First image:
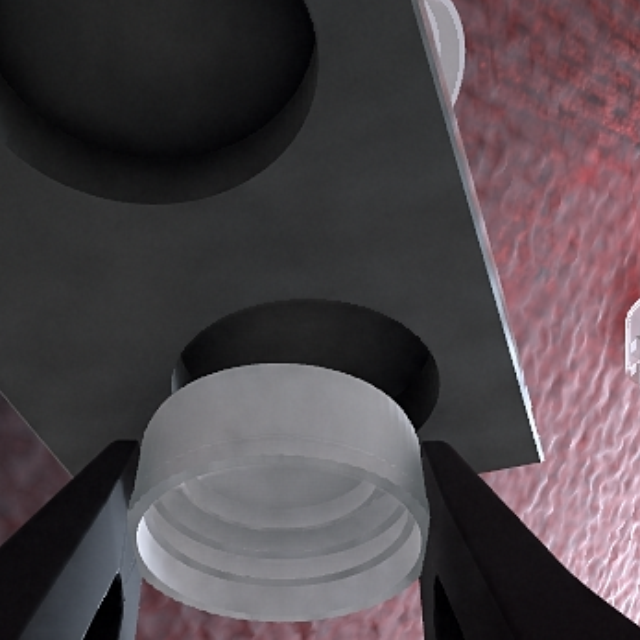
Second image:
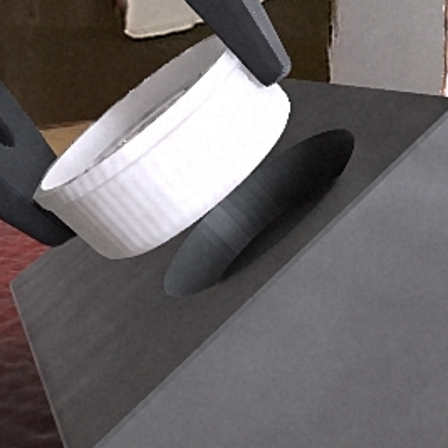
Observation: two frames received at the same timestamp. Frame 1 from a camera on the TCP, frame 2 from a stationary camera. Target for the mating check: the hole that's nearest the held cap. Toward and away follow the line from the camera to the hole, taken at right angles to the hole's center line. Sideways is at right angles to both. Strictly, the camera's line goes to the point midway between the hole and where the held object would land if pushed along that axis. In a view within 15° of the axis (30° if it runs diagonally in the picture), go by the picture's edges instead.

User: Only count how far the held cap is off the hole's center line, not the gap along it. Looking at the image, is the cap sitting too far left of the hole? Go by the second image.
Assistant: Yes

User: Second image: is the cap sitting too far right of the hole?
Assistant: no

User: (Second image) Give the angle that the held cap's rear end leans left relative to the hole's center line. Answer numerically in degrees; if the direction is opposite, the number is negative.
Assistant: 0

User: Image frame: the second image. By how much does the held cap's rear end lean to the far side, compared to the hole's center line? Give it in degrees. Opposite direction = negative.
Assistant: 0
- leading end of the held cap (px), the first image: (280, 444)
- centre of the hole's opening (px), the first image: (305, 392)
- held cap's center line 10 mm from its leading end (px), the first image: (279, 518)
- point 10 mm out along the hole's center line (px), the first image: (306, 458)
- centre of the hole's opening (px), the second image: (259, 208)
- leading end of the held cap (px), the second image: (203, 180)
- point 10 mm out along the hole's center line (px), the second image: (212, 158)
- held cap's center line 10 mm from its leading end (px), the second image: (153, 128)
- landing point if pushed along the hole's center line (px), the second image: (242, 220)
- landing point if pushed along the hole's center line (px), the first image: (281, 391)
